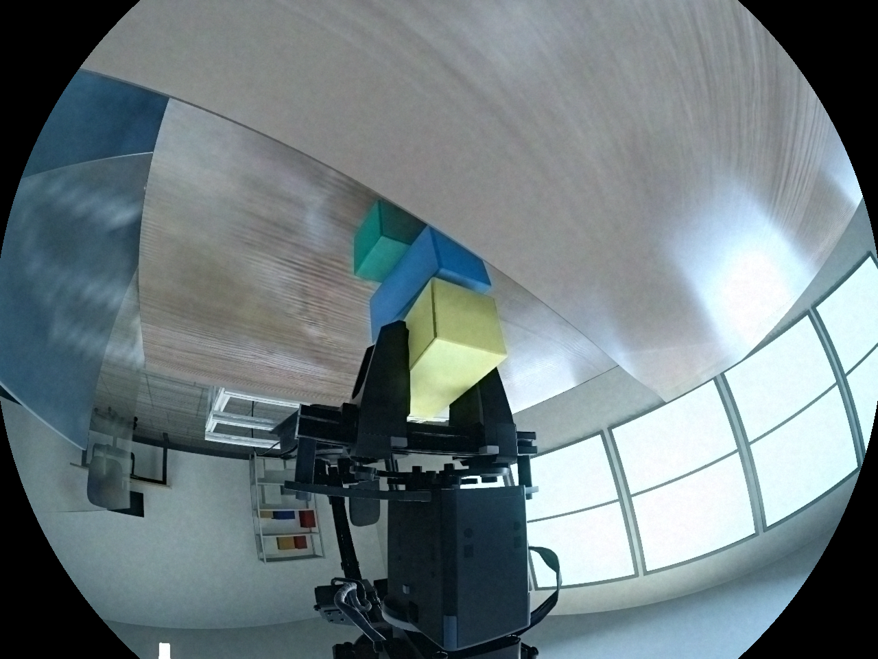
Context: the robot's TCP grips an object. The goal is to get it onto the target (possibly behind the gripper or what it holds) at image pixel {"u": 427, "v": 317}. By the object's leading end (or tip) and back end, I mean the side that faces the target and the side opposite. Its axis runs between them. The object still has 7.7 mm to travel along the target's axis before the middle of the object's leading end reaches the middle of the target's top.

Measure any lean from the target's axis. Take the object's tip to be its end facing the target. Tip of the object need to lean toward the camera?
Yes
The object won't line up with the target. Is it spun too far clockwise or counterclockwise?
It's spun 8° too far counterclockwise.
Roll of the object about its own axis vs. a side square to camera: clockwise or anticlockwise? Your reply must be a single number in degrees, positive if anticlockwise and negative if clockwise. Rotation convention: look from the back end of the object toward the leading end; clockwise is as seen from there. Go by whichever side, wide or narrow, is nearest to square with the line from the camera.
-28
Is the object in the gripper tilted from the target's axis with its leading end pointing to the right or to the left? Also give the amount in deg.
7° right
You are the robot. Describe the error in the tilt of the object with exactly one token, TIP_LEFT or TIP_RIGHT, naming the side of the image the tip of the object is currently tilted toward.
TIP_RIGHT
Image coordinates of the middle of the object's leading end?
[429, 331]
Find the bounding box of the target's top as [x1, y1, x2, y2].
[370, 267, 494, 352]
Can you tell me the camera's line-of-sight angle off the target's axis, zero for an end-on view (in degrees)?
58
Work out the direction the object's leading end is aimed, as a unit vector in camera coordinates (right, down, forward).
[-0.06, -0.79, 0.62]
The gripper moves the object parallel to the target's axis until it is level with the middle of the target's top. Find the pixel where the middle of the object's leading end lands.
[426, 317]
